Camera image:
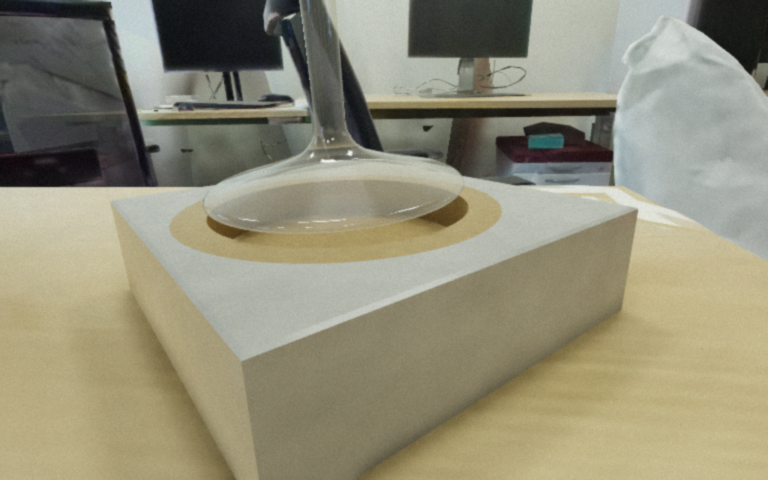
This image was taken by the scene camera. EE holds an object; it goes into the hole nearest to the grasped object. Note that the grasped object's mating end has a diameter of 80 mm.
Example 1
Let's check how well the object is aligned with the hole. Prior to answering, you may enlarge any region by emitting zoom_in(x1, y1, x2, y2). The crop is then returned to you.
zoom_in(70, 0, 510, 440)
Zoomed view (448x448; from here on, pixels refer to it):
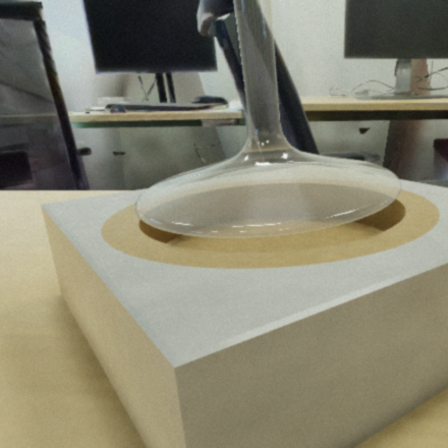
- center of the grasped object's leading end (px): [271, 191]
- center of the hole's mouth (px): [275, 208]
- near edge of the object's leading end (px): [274, 237]
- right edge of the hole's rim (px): [400, 202]
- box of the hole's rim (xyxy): [139, 183, 405, 252]
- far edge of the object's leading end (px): [269, 163]
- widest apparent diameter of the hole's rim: 267 px
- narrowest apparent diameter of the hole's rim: 68 px
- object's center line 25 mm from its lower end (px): [263, 108]
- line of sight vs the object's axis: 74.5 degrees
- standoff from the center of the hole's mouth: 5.4 mm
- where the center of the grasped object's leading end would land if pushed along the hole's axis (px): [272, 207]

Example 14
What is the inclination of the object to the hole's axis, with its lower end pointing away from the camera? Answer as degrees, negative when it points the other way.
3.4

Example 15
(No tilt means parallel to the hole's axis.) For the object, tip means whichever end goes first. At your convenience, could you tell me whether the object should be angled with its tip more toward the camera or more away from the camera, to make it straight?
Toward

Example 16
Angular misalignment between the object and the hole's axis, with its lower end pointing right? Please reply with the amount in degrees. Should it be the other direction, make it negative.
2.2

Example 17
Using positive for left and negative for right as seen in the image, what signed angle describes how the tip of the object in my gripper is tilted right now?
-2.2°

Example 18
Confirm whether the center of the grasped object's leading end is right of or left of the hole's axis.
left

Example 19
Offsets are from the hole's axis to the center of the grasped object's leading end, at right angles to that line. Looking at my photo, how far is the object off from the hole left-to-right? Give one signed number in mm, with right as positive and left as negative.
-0.9 mm
